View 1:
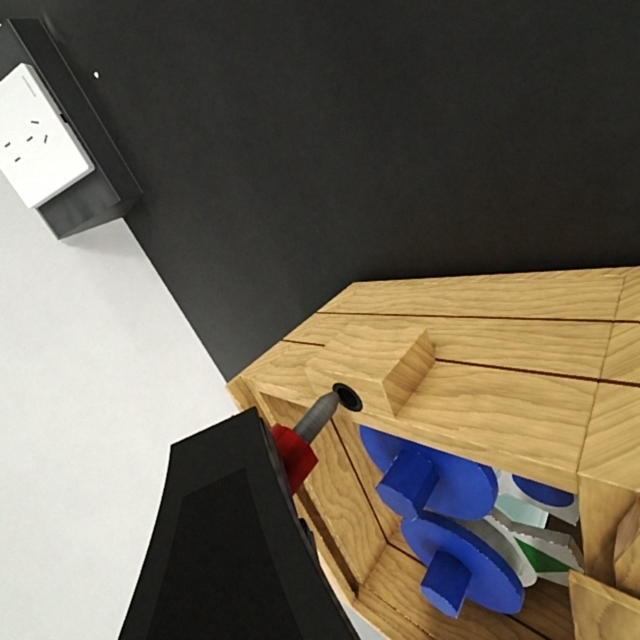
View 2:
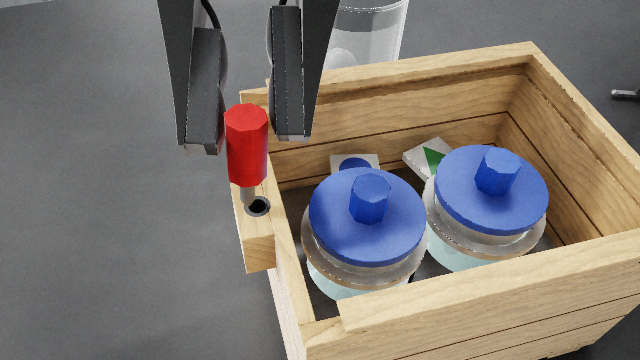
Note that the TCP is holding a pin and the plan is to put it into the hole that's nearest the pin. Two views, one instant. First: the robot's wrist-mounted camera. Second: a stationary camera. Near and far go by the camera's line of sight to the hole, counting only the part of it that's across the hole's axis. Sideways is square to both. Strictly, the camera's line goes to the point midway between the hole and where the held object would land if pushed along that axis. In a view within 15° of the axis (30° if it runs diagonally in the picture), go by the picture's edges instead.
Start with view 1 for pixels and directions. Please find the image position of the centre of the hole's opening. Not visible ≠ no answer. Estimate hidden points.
[347, 397]
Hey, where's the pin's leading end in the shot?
[335, 394]
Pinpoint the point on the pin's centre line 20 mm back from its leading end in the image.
[290, 450]
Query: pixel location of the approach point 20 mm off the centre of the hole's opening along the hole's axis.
[302, 447]
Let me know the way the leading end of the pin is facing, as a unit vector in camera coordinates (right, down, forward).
[0.59, -0.58, 0.56]
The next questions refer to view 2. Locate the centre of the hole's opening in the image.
[257, 206]
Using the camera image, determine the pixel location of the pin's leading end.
[247, 203]
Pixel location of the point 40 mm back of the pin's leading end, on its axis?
[246, 129]
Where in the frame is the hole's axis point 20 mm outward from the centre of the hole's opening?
[253, 174]
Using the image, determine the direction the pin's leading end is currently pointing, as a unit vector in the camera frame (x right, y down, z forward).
[-0.10, 0.67, 0.74]
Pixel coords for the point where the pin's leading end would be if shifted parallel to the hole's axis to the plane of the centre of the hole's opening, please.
[248, 208]
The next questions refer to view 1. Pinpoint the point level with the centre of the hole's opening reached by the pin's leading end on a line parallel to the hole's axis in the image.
[342, 387]
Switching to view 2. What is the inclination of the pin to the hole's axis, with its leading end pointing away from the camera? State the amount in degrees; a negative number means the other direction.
-1.2
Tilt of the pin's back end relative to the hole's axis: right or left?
Right
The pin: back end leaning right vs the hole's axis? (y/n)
Yes
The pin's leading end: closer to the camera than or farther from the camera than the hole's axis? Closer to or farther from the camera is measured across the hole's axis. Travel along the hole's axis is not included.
Closer
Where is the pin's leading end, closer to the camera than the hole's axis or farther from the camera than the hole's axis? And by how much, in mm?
Closer, 0.6 mm
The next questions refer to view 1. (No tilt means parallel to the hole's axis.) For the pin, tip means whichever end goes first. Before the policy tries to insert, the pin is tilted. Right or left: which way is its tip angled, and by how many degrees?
Left, 3.5 degrees
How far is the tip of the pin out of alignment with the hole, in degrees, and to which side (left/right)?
3.5 degrees, left
